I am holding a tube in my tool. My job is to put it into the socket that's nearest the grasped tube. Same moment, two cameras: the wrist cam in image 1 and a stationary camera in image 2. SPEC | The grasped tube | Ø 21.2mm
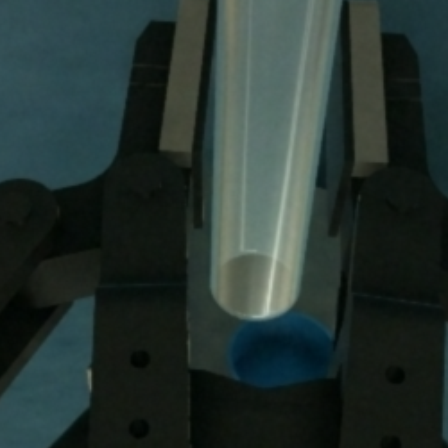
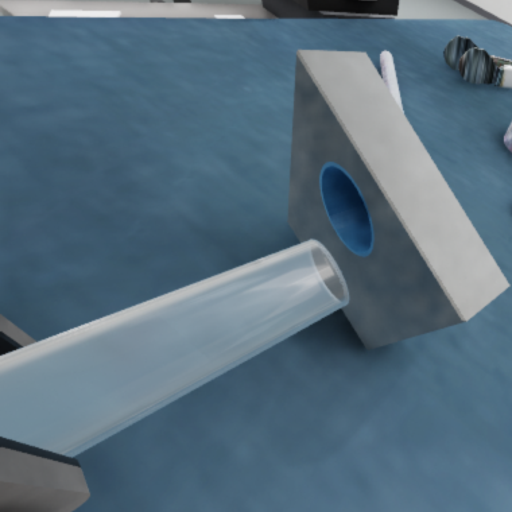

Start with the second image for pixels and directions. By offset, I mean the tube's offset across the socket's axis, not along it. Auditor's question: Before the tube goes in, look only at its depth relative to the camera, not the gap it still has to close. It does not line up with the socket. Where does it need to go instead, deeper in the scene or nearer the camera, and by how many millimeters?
Nearer the camera, 5.5 mm

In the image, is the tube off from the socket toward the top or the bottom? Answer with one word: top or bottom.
bottom
